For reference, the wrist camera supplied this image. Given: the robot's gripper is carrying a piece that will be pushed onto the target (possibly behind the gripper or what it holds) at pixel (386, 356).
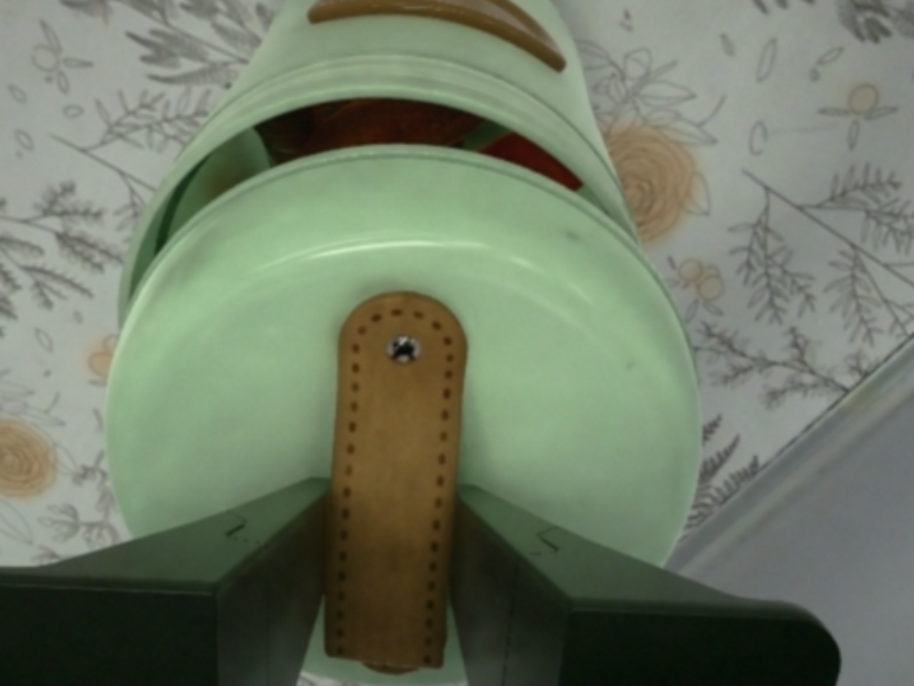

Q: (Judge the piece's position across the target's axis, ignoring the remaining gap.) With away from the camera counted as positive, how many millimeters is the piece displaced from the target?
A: 10.9 mm
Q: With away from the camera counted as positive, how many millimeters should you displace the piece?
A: -10.9 mm
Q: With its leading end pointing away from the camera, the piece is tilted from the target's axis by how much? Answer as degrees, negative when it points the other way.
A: -1
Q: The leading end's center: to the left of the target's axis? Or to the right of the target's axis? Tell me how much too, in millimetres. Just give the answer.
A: 5.1 mm right
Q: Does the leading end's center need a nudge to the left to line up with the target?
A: yes
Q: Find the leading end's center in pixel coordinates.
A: (405, 421)
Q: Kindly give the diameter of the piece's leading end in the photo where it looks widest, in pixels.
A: 580
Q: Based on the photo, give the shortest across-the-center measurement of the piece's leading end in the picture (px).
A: 477
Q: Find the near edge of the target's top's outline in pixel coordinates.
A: (414, 85)
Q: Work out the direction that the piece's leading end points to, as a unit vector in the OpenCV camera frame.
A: [0.02, -0.55, 0.83]
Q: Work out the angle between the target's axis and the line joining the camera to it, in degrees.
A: 30
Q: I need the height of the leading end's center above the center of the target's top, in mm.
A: 5.6
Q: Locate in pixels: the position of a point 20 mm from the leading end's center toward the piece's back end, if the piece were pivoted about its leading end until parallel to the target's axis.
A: (399, 483)
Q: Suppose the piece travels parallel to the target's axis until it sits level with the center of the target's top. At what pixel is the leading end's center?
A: (406, 406)
